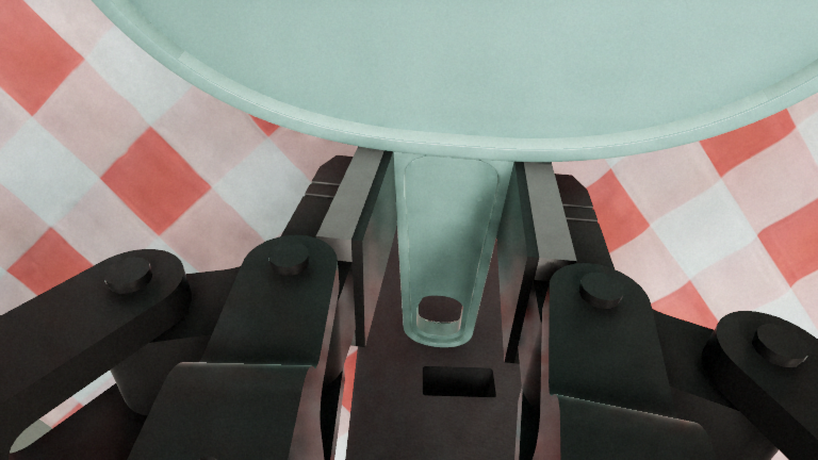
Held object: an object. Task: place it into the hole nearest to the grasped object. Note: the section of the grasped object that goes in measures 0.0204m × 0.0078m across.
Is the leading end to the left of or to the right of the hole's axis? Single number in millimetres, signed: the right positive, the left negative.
-8.5

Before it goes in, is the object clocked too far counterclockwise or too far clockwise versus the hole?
clockwise

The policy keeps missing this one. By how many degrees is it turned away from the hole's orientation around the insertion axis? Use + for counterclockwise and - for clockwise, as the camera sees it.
-6°

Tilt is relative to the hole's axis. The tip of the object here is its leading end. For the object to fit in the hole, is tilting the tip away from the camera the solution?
No

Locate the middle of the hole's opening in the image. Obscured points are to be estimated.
[458, 381]

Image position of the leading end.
[437, 336]

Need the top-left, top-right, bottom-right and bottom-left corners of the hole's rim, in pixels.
[422, 365], [492, 367], [496, 397], [422, 395]

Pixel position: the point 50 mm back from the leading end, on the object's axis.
[446, 232]

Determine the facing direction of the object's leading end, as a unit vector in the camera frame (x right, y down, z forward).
[0.00, 0.63, 0.77]

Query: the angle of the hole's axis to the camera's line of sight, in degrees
35 degrees

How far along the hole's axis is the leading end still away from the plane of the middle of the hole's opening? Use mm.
22.4 mm

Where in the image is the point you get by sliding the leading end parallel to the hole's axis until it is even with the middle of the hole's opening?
[432, 379]
